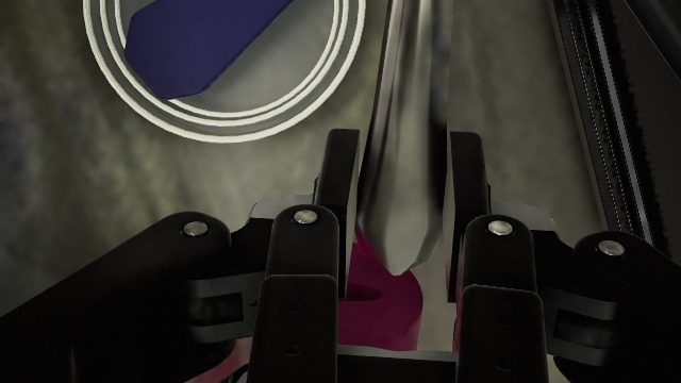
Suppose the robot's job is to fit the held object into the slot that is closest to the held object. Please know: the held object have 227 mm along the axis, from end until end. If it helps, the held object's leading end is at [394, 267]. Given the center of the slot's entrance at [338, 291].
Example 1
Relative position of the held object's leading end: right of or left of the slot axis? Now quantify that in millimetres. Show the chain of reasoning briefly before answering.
Leading end at [394, 267], slot at [338, 291]
Gap along the axis ≈ 14.8 mm
Pushed straight in, it lands at [389, 311]
Its miss has a component of 52.1 px right
Scale that way ≈ 3.78 px/mm
Offset = 52.1 / 3.78 = 13.8 mm
Answer: 13.8 mm right
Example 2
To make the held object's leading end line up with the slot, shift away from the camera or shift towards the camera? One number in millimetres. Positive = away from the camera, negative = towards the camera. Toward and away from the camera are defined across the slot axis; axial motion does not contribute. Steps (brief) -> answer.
Leading end at [394, 267], slot at [338, 291]
Gap along the axis ≈ 14.8 mm
Pushed straight in, it lands at [389, 311]
Its miss has a component of 15.6 px towards the camera
Scale that way ≈ 2.51 px/mm
Offset = 15.6 / 2.51 = 6.2 mm
Answer: 6.2
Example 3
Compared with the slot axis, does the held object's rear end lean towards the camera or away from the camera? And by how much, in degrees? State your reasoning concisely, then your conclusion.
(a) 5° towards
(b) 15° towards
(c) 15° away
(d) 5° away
If it were straight, the held object would be seen about 51° from end-on
It's seen about 46° from end-on
Its rear end leans 51 - 46 = 5° towards the camera, so its leading end points away from the camera
Answer: a
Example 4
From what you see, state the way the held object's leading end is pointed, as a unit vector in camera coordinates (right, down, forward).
[-0.03, 0.77, 0.63]
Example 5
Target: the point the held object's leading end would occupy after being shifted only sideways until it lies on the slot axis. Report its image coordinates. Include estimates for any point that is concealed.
[341, 247]
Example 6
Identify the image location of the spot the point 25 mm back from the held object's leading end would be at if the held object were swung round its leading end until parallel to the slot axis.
[403, 183]
